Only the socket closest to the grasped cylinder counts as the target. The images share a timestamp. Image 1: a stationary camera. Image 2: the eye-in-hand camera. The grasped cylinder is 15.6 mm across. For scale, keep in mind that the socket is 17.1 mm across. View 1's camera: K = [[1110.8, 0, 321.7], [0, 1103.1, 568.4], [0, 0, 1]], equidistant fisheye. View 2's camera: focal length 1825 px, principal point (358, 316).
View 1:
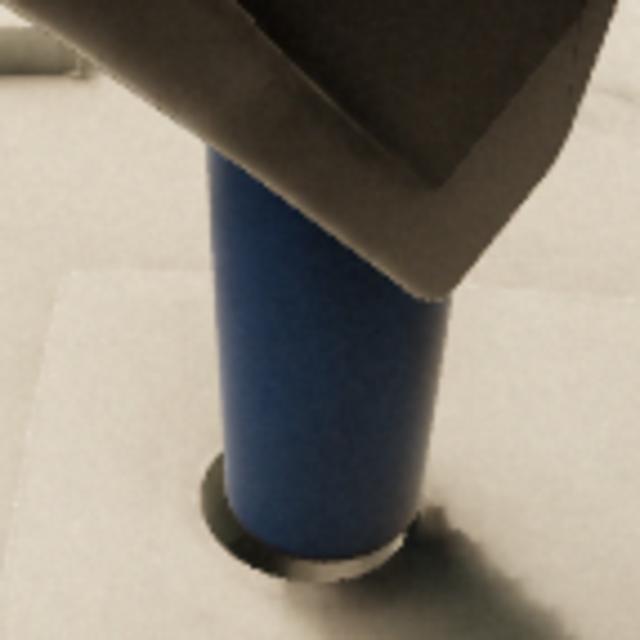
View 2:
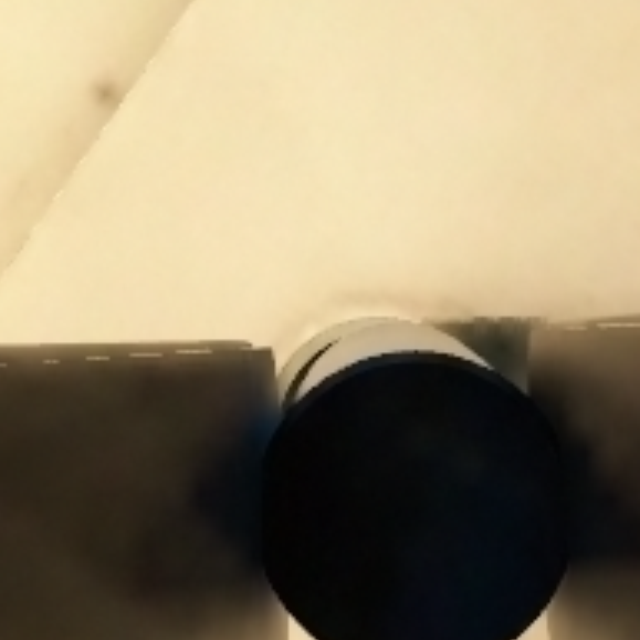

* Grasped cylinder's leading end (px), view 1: (324, 485)
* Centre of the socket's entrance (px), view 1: (306, 497)
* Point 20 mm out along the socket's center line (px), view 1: (331, 306)
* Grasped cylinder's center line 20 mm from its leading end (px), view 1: (332, 299)
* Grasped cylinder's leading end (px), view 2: (397, 426)
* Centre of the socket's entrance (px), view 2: (377, 431)
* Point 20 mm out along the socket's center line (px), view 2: (373, 427)
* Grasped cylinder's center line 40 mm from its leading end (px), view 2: (410, 491)
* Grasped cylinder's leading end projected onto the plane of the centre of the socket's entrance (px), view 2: (398, 427)
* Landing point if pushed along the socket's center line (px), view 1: (320, 508)
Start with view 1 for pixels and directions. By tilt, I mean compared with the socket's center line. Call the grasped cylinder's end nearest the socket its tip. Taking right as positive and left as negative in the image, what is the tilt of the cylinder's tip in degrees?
3.4°
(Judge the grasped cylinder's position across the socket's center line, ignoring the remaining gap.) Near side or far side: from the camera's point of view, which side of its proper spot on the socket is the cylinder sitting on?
Near side
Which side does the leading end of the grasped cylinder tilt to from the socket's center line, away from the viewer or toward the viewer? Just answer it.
Away
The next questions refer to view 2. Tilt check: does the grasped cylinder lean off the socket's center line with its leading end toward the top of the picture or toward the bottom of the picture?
Up
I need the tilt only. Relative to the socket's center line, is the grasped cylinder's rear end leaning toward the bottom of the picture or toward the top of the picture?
Down
